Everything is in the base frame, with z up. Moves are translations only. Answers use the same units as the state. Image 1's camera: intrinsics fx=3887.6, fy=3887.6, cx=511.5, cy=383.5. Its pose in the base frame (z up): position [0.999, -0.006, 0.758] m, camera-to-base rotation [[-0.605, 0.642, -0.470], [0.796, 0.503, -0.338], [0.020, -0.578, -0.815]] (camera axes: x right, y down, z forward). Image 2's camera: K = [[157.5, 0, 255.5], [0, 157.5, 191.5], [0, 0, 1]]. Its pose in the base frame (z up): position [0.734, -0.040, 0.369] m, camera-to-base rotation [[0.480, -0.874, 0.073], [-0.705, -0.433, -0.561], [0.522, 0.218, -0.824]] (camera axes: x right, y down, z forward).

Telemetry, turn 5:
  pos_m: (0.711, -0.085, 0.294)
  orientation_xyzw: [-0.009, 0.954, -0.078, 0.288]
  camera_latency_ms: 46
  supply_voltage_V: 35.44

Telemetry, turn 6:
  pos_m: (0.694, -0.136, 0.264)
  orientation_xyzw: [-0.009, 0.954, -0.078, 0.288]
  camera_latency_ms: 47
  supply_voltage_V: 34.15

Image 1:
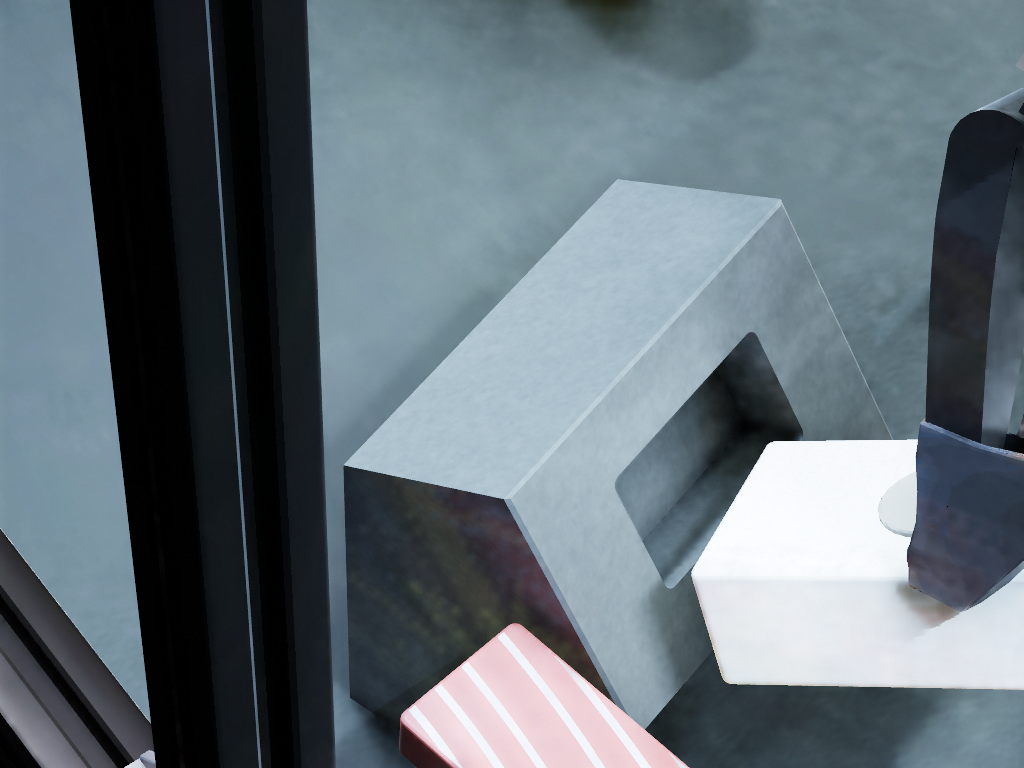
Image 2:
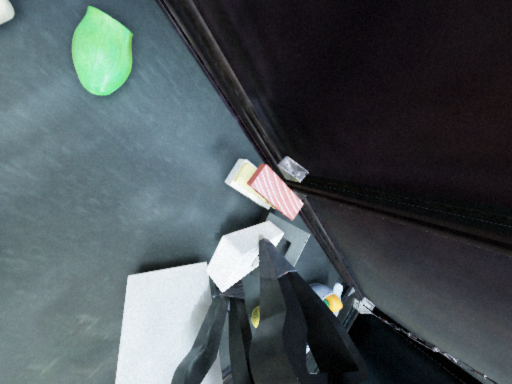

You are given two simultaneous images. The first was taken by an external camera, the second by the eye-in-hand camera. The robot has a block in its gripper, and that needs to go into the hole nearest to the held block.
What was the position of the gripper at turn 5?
(0.711, -0.085, 0.294)

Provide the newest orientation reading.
[-0.009, 0.954, -0.078, 0.288]

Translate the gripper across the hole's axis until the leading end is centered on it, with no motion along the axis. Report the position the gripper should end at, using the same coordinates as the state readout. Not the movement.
(0.683, -0.141, 0.273)
